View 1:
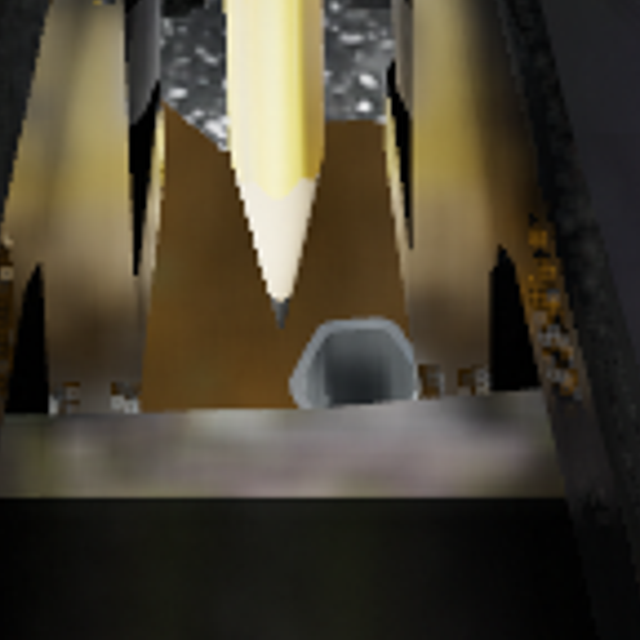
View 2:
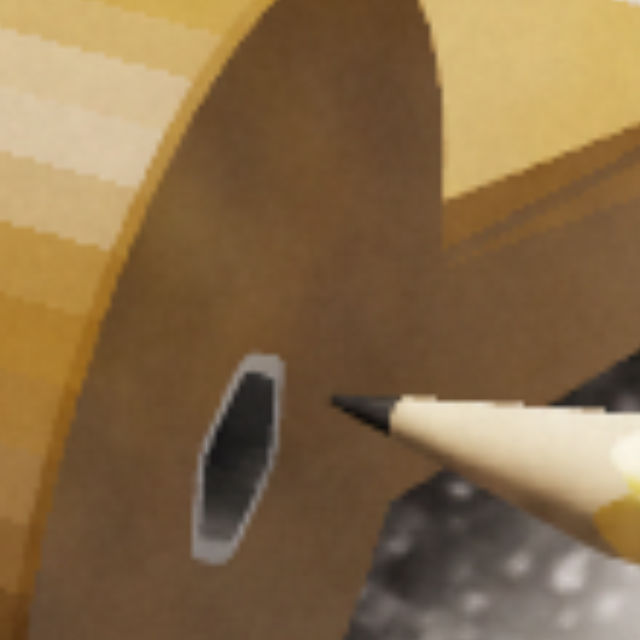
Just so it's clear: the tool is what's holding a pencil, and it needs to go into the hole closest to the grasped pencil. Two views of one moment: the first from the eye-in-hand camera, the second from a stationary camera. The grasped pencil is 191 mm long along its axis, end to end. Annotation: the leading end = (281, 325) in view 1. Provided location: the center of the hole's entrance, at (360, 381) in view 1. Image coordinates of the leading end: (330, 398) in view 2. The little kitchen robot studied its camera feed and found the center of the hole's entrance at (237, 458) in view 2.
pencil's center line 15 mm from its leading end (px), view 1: (277, 162)
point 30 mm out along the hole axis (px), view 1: (348, 39)
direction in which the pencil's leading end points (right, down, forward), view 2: [-0.90, -0.26, 0.35]
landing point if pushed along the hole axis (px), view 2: (296, 388)
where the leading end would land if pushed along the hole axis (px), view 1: (282, 344)

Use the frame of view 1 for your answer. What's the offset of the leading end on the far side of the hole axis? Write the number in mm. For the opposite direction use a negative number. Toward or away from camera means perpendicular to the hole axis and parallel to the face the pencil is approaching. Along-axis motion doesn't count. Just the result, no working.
3

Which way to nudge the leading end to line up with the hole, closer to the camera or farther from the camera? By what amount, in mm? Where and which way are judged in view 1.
3 mm closer

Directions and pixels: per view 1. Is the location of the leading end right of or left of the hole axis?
left

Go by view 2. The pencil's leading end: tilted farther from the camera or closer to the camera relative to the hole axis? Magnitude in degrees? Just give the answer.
1 deg farther
